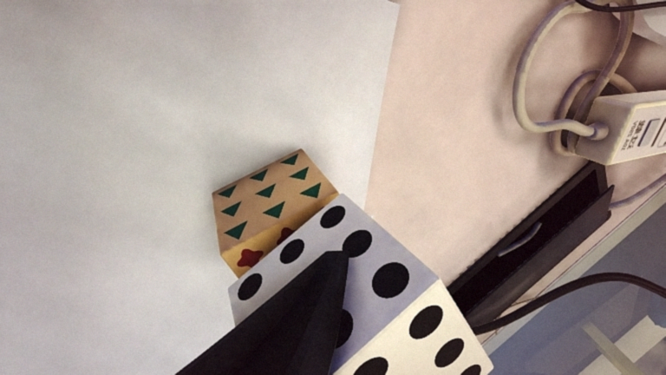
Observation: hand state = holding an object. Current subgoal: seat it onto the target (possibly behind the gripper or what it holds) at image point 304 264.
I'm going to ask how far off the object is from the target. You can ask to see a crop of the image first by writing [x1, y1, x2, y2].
[100, 15, 460, 375]
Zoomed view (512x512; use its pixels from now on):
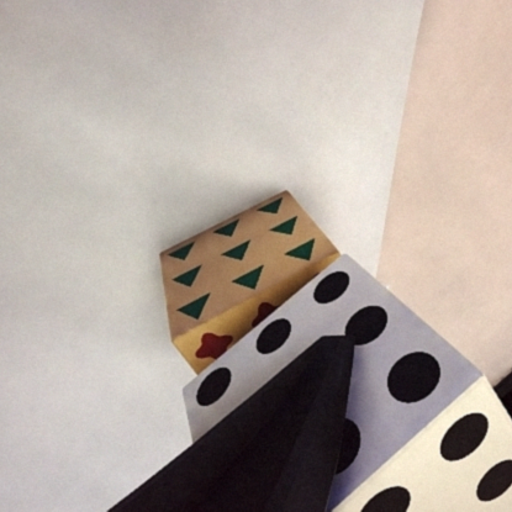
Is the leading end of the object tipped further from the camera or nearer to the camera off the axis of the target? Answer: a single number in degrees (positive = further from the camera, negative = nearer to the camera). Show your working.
Leading end at [318, 373]
30 mm back along its center line: [363, 445]
If it were straight, that would be at [359, 454]
The difference has a component of 5.0 px nearer to the camera
At about 2.37 px/mm, that's 5.0 / 2.37 = 2.1 mm
Its tail end leans asin(2.1 / 30) = 4° that way, so its leading end points further from the camera
So: 4
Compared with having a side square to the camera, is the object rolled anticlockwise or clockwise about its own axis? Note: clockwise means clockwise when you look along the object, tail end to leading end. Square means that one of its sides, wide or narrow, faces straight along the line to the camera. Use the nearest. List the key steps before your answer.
Across its leading end, its midline runs from [244, 437] to [389, 312]
Square to the camera, that would run from [236, 429] to [394, 321]
So it's rolled about 9° anticlockwise
So: Anticlockwise
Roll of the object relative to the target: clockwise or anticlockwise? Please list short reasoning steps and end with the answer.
Across its leading end, its midline runs from [244, 437] to [389, 312]
Matched to the target, that would run from [233, 426] to [395, 324]
So it's rolled about 12° anticlockwise
So: Anticlockwise
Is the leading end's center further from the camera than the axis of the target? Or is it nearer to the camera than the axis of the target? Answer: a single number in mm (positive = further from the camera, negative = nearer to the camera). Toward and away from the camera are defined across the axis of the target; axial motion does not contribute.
-4.1
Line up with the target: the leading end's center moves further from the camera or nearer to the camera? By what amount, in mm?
4.1 mm further
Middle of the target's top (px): [291, 355]
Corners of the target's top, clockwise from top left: [169, 341], [340, 251], [385, 366], [249, 445]
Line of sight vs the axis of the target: 44°
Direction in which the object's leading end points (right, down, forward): [-0.40, -0.36, 0.84]
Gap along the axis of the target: 16.6 mm
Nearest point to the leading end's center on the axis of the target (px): [307, 389]
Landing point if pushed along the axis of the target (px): [301, 340]
